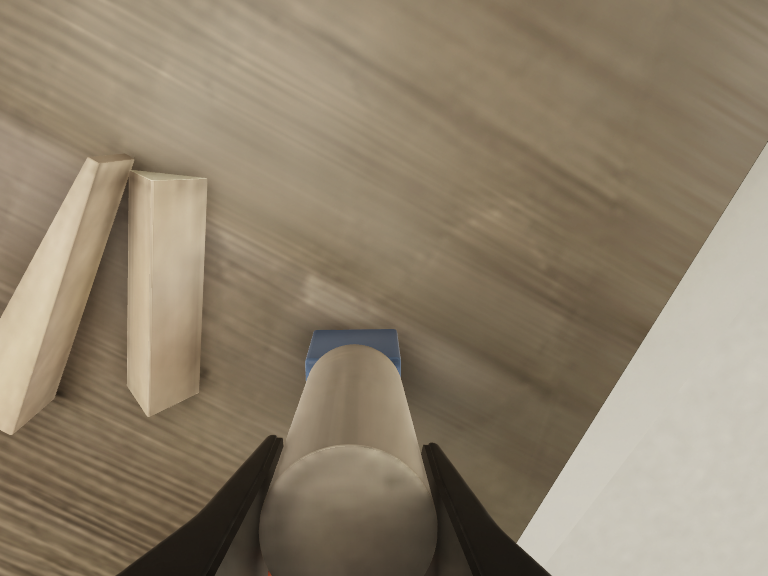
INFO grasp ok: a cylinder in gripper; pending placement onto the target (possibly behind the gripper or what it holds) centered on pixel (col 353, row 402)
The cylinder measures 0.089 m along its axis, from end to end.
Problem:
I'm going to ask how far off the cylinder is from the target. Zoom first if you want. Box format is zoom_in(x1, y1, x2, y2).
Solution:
zoom_in(140, 166, 550, 576)
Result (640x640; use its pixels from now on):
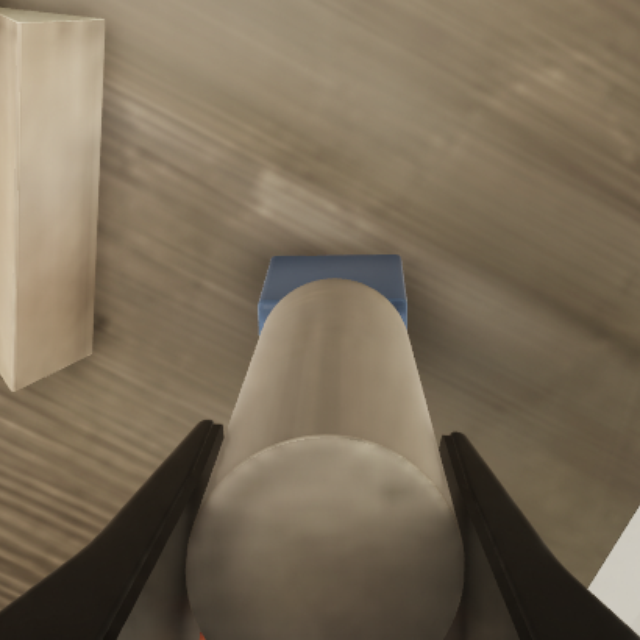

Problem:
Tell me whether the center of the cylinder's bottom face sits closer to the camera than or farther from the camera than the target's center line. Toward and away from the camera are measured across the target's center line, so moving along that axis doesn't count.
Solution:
Closer

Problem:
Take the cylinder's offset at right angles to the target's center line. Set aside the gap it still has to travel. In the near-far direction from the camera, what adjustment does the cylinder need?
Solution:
Move it farther from the camera.

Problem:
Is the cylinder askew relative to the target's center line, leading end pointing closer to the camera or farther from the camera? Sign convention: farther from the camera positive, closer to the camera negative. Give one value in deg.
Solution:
9

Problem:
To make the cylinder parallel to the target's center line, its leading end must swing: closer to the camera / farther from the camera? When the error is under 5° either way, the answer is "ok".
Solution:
Closer

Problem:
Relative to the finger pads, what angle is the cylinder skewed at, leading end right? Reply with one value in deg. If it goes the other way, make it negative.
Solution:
0

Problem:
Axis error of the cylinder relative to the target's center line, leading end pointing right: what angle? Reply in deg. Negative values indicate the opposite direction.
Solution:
0

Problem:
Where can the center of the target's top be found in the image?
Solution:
(333,369)

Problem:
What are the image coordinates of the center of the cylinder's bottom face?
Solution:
(334,352)

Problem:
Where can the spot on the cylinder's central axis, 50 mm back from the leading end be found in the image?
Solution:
(330,442)

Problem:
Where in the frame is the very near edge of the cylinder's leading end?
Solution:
(338,278)

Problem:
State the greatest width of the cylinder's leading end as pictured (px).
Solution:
152 px

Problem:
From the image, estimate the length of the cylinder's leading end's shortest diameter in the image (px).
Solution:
147 px

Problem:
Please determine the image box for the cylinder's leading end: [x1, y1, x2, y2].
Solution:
[258, 278, 409, 426]

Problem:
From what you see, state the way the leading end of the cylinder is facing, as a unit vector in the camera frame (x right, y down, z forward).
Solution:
[-0.04, -0.09, 0.99]

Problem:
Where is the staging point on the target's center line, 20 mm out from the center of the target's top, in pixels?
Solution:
(331,417)

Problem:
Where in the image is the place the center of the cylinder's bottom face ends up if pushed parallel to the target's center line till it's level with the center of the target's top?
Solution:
(334,344)
